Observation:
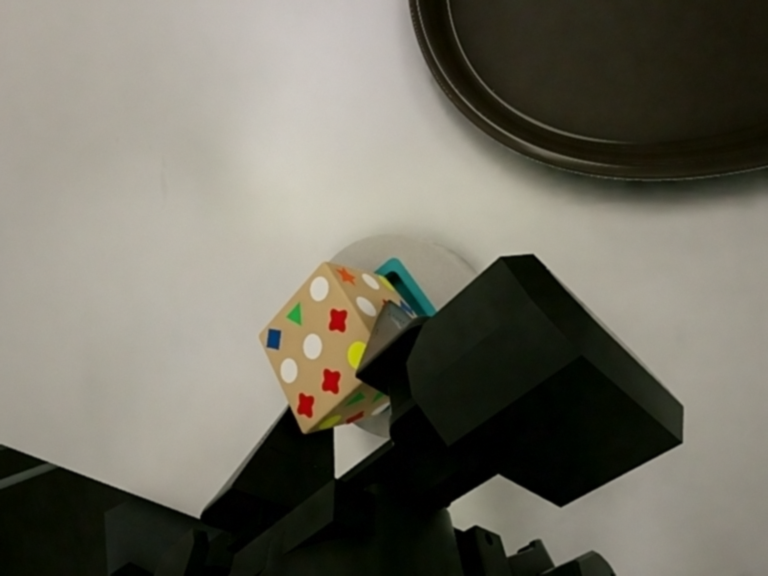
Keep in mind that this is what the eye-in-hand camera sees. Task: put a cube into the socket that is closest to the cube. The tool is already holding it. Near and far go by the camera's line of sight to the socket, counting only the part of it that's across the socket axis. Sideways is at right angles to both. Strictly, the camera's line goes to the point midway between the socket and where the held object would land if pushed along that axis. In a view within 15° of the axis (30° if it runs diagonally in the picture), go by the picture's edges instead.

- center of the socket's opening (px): (385, 337)
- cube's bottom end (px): (382, 344)
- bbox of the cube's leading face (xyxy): [330, 276, 446, 415]
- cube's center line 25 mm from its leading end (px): (355, 345)
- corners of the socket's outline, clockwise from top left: (327, 325), (392, 266), (454, 351), (378, 405)
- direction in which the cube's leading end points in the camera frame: [0.55, 0.11, 0.83]
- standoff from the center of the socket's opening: 7 mm
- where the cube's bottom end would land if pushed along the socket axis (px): (387, 342)
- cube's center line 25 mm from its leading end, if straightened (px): (360, 352)

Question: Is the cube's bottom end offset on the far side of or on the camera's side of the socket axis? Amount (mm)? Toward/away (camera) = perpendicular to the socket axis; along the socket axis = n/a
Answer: 0 mm

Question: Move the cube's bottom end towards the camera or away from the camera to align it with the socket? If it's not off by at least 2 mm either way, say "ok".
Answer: ok

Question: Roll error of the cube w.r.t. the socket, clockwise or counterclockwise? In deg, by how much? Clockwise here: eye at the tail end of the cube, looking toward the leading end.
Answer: counterclockwise, 8°

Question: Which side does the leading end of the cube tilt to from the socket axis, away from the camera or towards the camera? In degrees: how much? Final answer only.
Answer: towards, 3°

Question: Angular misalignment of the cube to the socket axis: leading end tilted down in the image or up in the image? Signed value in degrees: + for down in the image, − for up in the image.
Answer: 10
